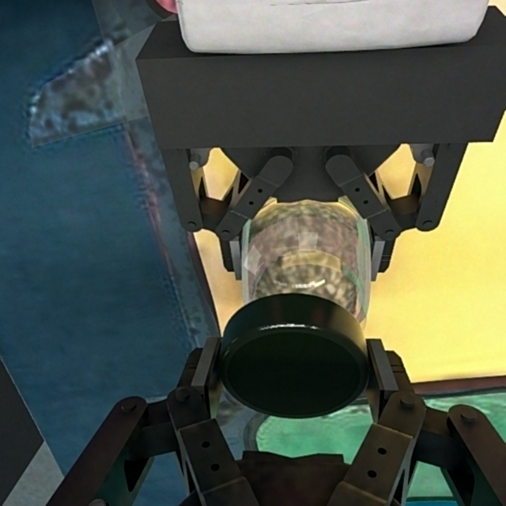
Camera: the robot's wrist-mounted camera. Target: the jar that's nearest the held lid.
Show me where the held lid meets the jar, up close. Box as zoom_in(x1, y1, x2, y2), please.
zoom_in(180, 250, 380, 450)
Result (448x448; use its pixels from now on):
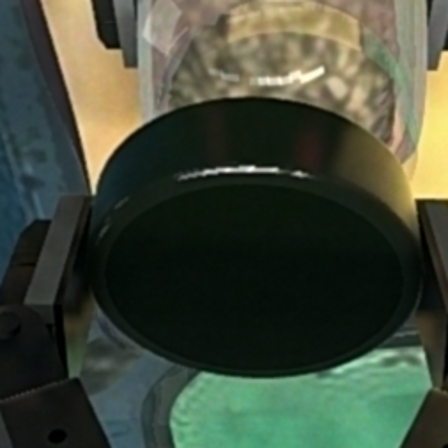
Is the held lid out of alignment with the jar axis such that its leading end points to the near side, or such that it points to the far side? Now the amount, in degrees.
13° to the near side
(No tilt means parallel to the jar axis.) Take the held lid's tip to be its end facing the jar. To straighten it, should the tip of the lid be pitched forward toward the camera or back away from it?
The tip should be pitched back away from the camera.
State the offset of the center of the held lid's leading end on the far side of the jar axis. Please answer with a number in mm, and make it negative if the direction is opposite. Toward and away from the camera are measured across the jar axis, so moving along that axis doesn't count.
0
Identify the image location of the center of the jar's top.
[282, 125]
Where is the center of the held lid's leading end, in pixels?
[252, 211]
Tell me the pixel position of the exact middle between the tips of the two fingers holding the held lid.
[252, 237]
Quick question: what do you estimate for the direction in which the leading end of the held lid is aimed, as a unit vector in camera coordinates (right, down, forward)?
[0.08, -0.60, 0.80]
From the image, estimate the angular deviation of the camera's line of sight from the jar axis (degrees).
31
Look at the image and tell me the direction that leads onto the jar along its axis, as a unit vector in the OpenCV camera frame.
[0.09, -0.41, 0.91]
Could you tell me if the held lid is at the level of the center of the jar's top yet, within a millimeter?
No
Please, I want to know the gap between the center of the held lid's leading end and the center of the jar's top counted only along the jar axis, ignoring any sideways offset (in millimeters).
34
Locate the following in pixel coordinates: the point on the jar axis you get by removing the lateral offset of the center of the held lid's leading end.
[286, 210]
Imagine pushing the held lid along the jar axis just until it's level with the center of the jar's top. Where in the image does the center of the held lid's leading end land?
[252, 126]
